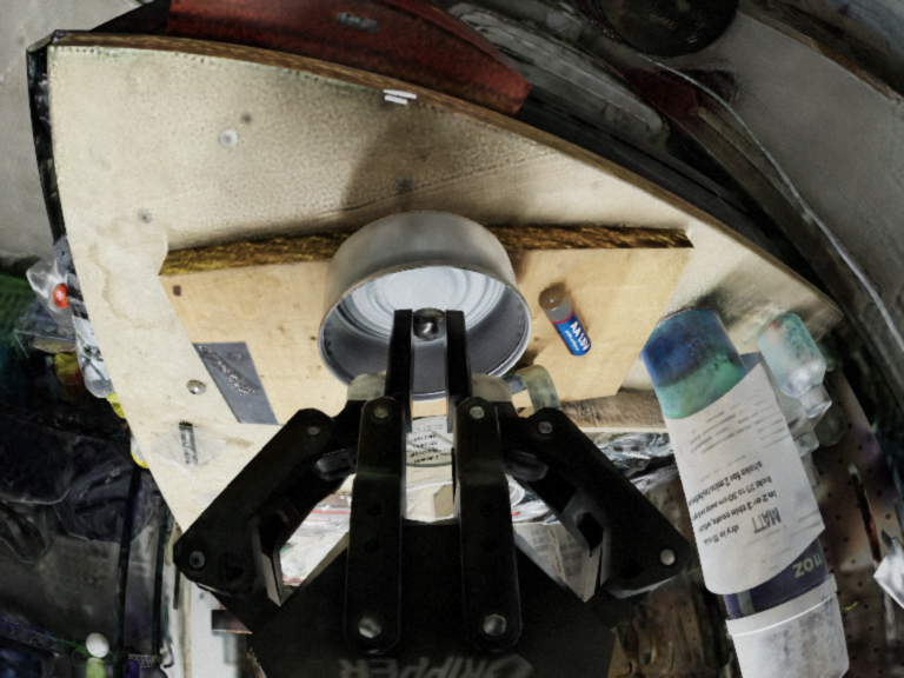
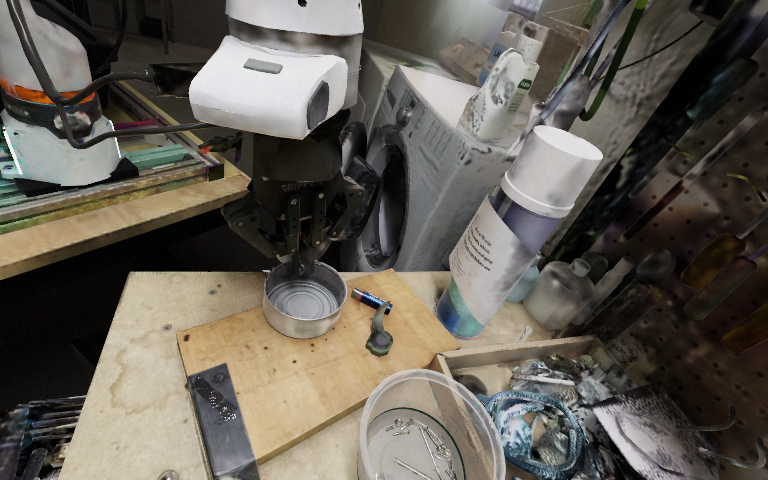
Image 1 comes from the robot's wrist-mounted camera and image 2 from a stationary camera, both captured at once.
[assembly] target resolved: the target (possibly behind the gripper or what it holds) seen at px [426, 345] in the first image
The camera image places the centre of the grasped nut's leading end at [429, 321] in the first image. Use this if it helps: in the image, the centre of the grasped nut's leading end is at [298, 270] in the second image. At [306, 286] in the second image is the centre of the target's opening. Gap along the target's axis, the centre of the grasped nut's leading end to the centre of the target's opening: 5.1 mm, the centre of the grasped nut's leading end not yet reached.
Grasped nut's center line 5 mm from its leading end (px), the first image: [429, 332]
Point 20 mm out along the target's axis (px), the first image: [432, 388]
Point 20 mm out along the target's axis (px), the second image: [309, 273]
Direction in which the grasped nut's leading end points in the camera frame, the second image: [-0.17, 0.74, 0.65]
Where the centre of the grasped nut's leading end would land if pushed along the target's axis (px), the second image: [298, 273]
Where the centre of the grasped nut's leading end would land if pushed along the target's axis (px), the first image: [427, 310]

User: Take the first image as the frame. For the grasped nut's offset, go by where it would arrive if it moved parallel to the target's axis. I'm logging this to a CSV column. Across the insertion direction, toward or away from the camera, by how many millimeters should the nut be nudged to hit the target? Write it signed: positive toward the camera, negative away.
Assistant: -20.8

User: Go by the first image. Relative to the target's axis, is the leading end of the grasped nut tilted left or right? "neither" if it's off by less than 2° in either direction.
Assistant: Right

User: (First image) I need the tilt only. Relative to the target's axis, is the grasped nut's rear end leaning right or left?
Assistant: Left

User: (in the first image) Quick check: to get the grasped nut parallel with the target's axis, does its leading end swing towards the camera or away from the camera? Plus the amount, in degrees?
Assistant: 2.2° towards
